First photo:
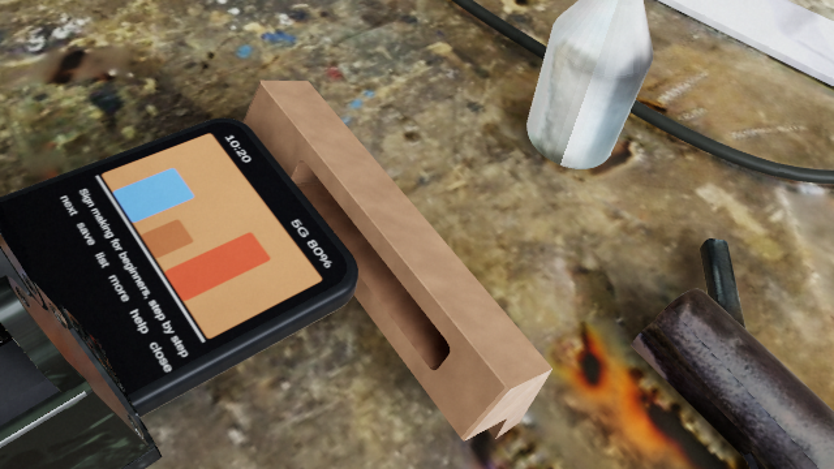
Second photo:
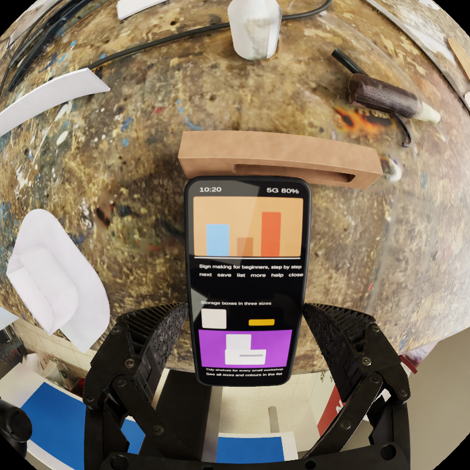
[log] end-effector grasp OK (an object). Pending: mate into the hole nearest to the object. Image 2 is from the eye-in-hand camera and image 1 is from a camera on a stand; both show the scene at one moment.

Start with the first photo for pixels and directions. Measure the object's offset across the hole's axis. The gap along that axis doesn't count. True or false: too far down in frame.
False
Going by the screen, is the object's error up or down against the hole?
The error is up on the screen.
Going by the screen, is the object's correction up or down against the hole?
The correction is down on the screen.
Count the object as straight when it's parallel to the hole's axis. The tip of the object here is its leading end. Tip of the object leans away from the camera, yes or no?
No
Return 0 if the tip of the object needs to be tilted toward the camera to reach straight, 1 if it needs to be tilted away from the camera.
1
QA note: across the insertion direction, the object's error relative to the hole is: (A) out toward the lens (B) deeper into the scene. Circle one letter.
B
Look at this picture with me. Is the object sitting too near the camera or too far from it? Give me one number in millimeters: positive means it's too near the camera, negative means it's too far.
-21.5 mm
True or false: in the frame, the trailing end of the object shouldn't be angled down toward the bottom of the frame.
True
